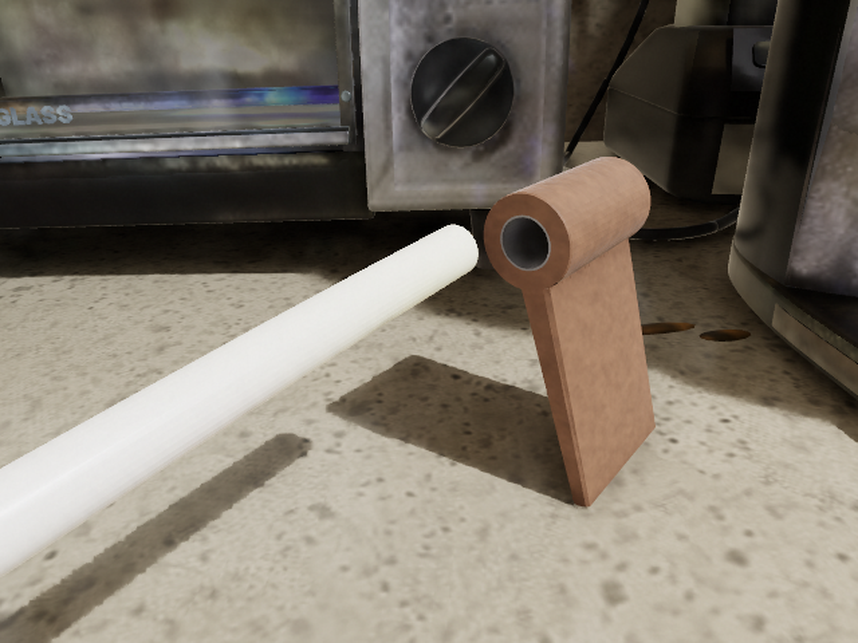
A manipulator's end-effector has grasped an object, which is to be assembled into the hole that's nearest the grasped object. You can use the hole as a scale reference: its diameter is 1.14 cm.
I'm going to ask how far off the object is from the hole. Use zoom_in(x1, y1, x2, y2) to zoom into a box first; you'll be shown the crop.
zoom_in(380, 140, 590, 350)
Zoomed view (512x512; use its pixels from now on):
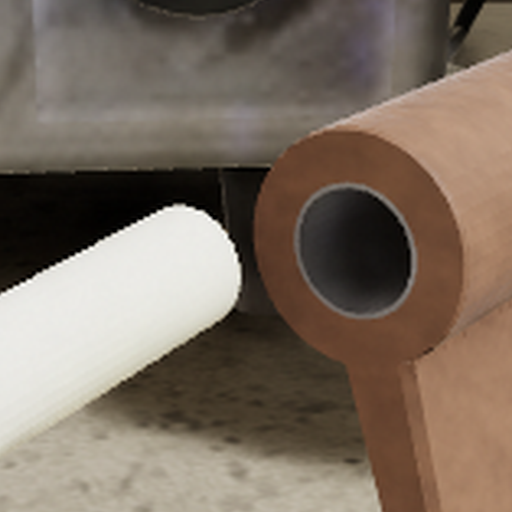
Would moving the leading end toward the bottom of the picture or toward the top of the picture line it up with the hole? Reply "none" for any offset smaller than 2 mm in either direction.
Down
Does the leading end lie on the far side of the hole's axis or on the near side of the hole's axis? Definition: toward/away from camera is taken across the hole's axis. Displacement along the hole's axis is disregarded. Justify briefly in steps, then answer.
Leading end at (202, 257), hole at (353, 251)
Gap along the axis ≈ 13.9 mm
Pushed straight in, it lands at (295, 214)
Its miss has a component of 36.6 px to the far side
Scale that way ≈ 9.28 px/mm
Offset = 36.6 / 9.28 = 3.9 mm
=> Far side
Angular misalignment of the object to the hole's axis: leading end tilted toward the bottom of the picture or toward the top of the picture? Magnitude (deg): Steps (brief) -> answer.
Leading end at (202, 257)
20 mm back along its center line: (40, 350)
If it were straight, that would be at (40, 333)
The difference has a component of 14.4 px toward the bottom of the picture
At about 13.59 px/mm, that's 14.4 / 13.59 = 1.1 mm
Its tail end leans asin(1.1 / 20) = 3° that way, so its leading end points toward the top of the picture
=> Up, 3°
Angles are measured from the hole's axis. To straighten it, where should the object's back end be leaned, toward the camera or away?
It should be leaned toward the camera.
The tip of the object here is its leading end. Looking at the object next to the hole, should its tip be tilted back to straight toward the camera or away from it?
Its tip should be tilted back away from the camera.
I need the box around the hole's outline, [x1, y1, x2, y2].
[299, 187, 411, 314]
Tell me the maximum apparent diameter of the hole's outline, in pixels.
131 px
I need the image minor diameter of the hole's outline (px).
107 px
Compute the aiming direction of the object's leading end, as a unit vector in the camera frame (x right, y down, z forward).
[0.64, -0.42, 0.65]
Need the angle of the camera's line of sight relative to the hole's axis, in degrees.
36°
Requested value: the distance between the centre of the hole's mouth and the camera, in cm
13.9 cm
